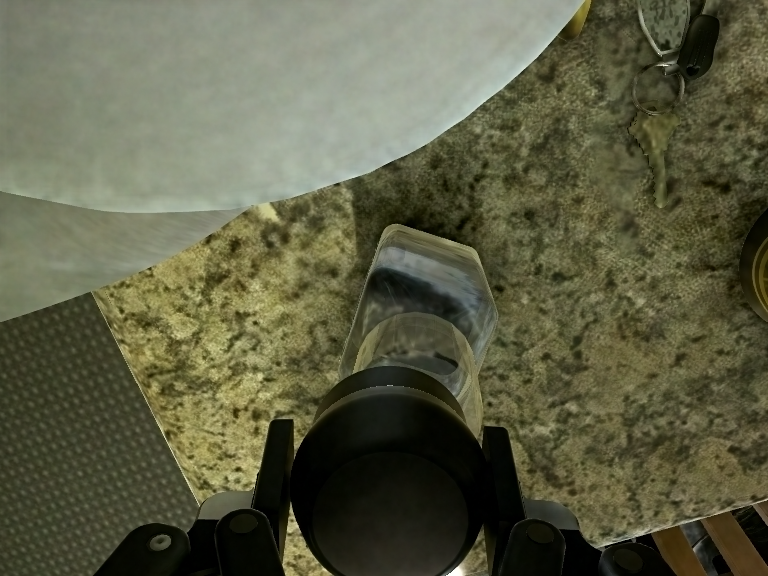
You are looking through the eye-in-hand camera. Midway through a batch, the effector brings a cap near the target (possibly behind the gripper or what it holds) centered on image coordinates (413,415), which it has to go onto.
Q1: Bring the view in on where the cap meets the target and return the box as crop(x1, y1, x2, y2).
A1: crop(230, 216, 590, 576)
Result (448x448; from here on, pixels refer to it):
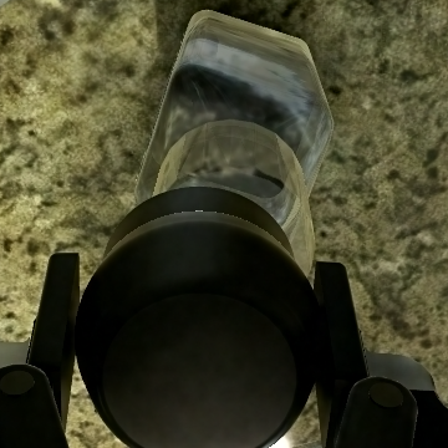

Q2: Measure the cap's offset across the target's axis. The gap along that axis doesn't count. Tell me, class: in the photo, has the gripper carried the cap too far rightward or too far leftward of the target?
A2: It has carried it too far leftward.

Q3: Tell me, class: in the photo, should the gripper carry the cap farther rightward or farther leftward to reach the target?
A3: It should carry it farther rightward.

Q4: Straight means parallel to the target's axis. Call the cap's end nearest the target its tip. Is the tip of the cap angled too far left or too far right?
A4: Too far left

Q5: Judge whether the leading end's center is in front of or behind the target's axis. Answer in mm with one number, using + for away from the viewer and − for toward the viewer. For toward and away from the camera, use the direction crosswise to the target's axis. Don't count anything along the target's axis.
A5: +3

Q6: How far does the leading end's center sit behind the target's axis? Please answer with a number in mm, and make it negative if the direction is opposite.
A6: +3

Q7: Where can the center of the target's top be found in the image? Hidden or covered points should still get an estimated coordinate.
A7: (228, 248)

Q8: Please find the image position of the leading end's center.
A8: (198, 276)

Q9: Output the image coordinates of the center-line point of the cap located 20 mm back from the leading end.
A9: (198, 319)

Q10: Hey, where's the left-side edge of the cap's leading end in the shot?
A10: (101, 270)

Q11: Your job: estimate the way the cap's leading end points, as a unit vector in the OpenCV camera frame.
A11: [0.00, -0.27, 0.96]

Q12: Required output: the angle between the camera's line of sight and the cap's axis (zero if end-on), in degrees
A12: 28

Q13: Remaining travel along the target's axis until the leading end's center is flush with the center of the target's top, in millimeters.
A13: 11 mm

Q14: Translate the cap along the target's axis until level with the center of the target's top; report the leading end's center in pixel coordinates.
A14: (200, 256)

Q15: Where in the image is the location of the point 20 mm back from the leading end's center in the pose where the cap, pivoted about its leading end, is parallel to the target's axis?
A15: (193, 319)

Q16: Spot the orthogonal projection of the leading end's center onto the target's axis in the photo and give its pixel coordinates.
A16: (227, 268)
